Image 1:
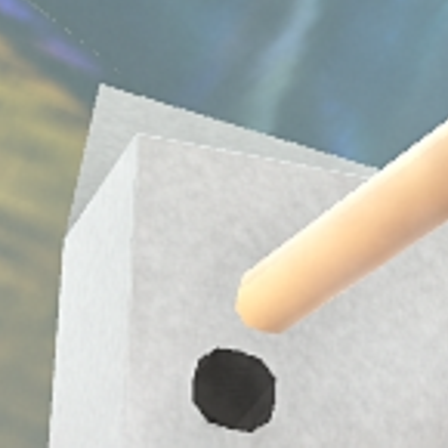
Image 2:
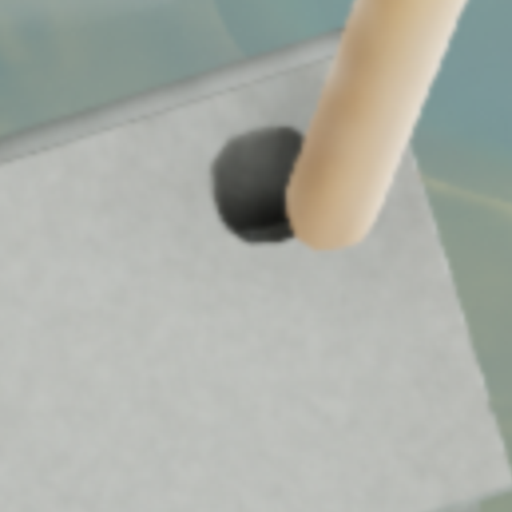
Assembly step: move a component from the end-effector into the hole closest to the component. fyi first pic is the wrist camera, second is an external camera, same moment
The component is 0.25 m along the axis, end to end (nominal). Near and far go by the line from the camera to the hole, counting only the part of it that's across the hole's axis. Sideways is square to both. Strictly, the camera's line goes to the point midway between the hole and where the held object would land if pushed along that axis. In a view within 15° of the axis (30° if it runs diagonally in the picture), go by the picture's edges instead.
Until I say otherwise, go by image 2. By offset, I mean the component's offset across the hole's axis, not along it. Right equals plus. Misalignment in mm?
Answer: 3.2 mm

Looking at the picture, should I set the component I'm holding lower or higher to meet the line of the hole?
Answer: higher

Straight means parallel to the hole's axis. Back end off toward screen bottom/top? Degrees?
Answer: Toward screen top, 17°

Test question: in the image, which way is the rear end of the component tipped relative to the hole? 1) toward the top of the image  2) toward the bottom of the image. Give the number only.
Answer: 1
